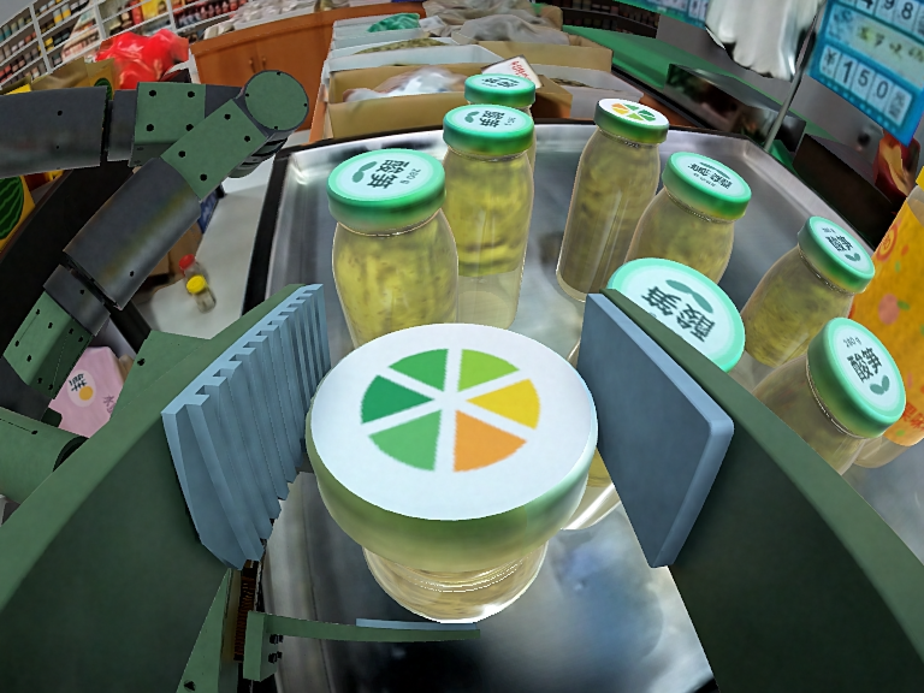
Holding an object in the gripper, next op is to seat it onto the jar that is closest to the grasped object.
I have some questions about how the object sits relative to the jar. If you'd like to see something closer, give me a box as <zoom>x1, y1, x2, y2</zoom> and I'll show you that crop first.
<zoom>330, 240, 730, 640</zoom>
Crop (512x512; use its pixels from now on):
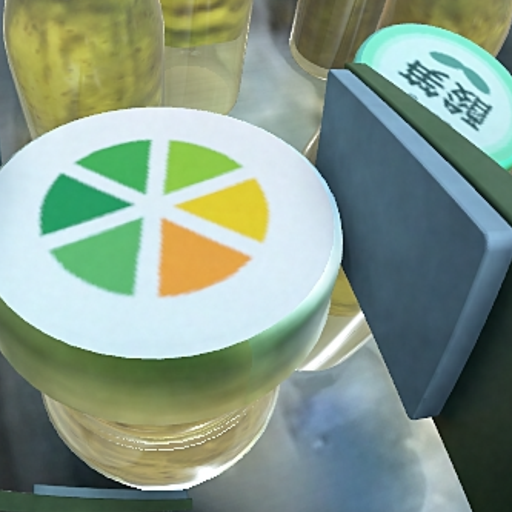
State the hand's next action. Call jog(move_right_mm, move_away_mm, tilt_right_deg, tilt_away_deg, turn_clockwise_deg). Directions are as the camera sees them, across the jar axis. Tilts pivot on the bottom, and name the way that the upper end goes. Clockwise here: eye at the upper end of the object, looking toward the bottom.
jog(0.0, -0.9, 0, -16, 0)
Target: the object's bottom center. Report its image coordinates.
x=156, y=266
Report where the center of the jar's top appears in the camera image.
x=157, y=307
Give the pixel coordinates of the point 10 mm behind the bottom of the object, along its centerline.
x=154, y=218
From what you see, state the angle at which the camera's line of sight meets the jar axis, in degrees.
20.0°
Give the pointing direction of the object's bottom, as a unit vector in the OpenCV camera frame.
[0.00, 0.82, 0.58]
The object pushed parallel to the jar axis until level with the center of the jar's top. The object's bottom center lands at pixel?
x=157, y=303
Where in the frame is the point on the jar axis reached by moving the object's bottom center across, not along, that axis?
x=156, y=271
